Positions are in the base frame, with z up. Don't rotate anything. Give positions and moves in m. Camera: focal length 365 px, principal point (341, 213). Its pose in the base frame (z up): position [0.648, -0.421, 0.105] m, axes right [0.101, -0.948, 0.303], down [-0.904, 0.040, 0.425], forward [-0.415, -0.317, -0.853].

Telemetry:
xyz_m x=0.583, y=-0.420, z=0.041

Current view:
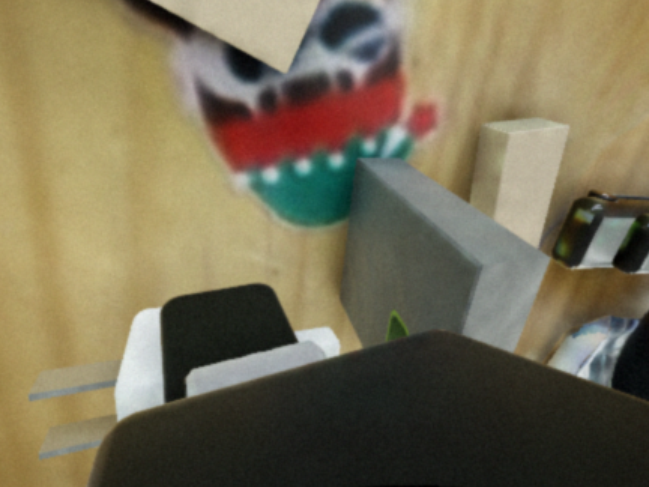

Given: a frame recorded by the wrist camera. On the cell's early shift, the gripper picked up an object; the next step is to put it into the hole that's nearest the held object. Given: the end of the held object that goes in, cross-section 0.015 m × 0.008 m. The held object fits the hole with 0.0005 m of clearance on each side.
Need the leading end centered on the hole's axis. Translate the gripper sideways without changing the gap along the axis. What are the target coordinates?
x=0.582, y=-0.420, z=0.039
